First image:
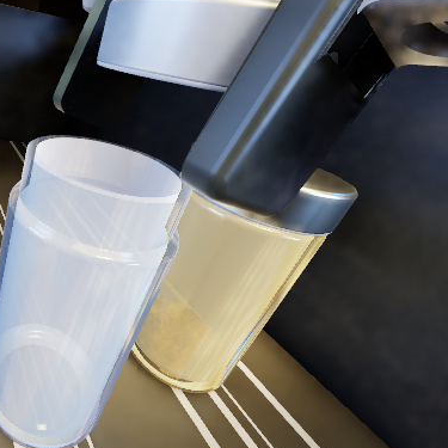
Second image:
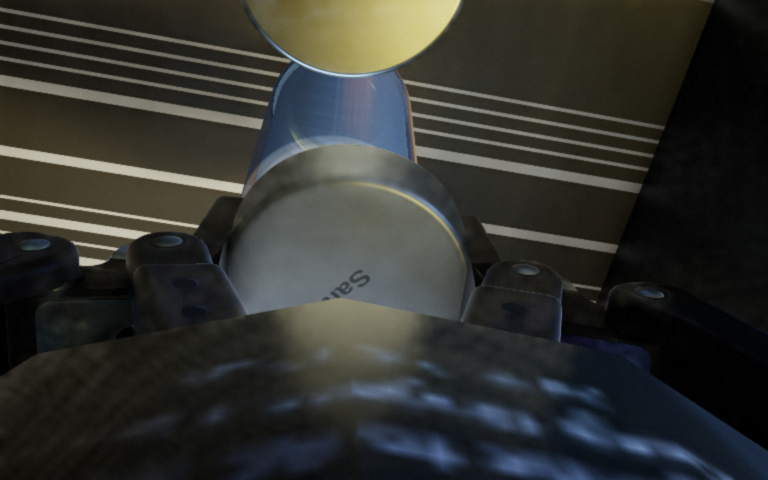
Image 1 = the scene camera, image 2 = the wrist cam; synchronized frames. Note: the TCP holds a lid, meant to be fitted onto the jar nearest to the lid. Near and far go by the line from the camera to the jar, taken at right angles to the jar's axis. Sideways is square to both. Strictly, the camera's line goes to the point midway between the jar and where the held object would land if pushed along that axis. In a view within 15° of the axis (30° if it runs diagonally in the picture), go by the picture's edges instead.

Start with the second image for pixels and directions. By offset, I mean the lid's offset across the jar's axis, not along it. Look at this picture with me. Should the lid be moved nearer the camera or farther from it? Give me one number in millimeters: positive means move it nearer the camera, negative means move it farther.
-14.0 mm
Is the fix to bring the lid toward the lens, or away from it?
Away from the lens, 14.0 mm.
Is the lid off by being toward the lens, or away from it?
Toward the lens, 14.0 mm.
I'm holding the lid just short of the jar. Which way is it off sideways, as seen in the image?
Right.
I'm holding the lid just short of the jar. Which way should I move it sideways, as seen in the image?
Left.
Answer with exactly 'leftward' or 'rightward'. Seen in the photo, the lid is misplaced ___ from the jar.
rightward
